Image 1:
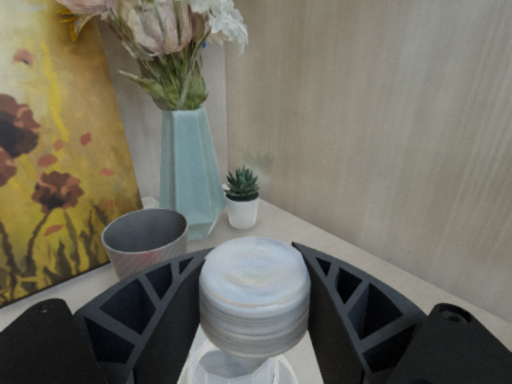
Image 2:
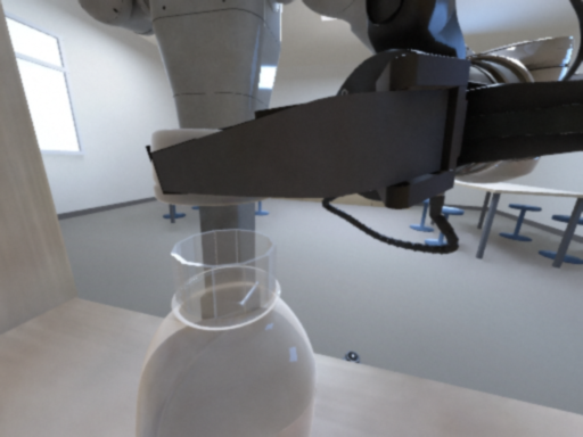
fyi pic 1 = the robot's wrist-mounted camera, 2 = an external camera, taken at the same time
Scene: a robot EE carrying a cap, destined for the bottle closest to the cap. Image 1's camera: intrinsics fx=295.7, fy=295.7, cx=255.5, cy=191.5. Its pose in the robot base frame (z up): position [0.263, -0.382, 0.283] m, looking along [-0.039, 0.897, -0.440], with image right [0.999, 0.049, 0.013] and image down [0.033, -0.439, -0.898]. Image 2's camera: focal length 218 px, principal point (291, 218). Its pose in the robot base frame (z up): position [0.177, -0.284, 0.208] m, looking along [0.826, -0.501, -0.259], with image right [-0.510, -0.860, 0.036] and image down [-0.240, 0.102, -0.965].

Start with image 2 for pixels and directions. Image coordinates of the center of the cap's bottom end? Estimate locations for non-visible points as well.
(220, 194)
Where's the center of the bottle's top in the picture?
(227, 244)
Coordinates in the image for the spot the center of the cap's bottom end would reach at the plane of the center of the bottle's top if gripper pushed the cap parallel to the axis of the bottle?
(222, 236)
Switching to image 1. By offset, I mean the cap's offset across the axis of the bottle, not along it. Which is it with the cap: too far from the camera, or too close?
Too close to the camera, 1.1 mm.
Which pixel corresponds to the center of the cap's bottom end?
(254, 309)
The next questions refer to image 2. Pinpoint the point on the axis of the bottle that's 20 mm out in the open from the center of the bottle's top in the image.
(224, 188)
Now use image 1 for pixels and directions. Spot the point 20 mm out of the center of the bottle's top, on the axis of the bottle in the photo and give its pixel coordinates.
(231, 301)
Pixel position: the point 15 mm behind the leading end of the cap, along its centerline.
(255, 278)
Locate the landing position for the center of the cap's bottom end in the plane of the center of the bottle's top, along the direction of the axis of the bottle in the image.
(254, 339)
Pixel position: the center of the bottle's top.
(233, 338)
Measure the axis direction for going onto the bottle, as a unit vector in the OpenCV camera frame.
[-0.01, 0.90, 0.44]
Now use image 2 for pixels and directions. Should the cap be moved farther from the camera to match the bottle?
No
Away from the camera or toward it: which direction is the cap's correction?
Toward the camera.
